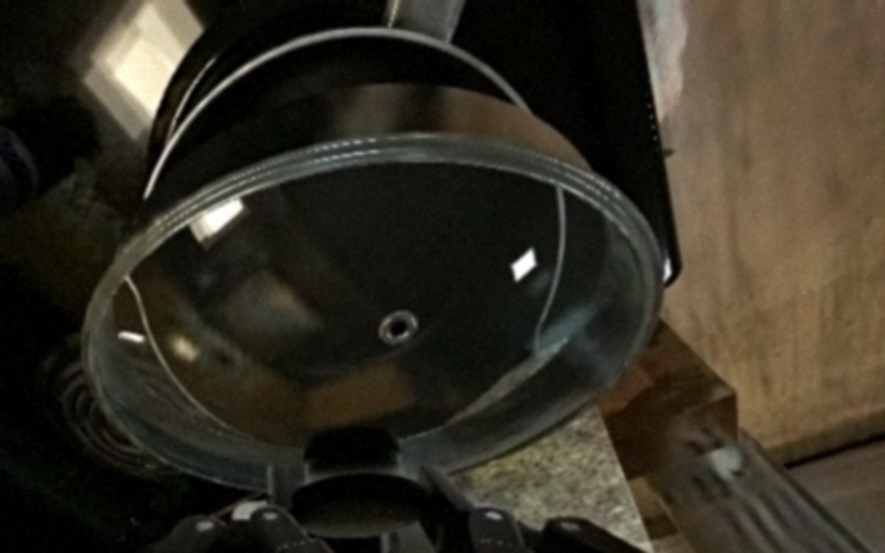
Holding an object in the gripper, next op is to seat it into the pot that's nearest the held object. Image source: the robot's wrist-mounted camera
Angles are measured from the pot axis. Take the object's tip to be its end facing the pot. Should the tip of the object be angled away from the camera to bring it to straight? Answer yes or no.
yes
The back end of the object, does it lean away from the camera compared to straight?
Yes
